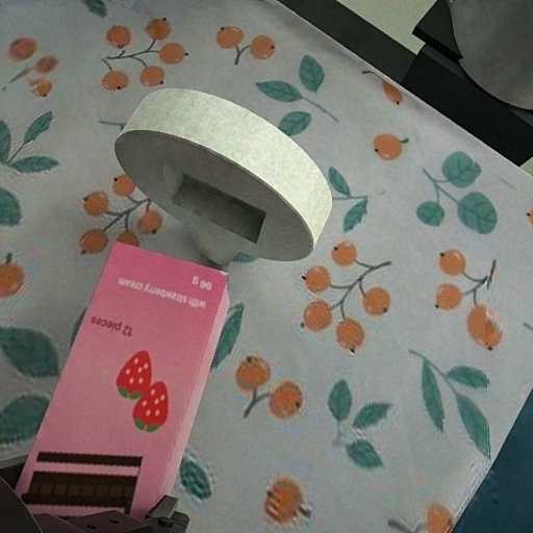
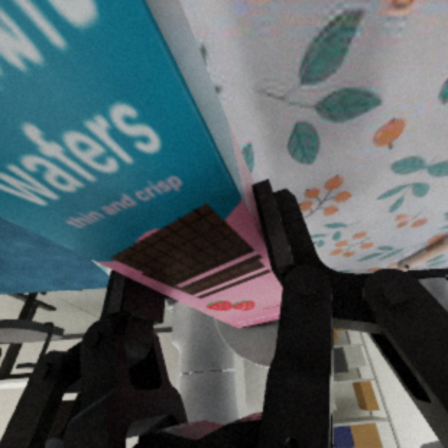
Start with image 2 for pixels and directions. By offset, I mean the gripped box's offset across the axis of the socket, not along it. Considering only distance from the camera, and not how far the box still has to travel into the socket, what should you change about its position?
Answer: Move it farther from the camera
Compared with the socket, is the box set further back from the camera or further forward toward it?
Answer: Further forward
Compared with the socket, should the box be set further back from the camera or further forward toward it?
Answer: Further back
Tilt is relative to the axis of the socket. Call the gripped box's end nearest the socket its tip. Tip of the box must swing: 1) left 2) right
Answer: 1
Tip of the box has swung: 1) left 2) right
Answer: 2
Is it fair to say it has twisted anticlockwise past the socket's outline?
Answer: Yes
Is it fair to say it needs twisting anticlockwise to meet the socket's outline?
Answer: No
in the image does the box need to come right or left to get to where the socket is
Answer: right
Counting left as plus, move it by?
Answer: -1.9 mm
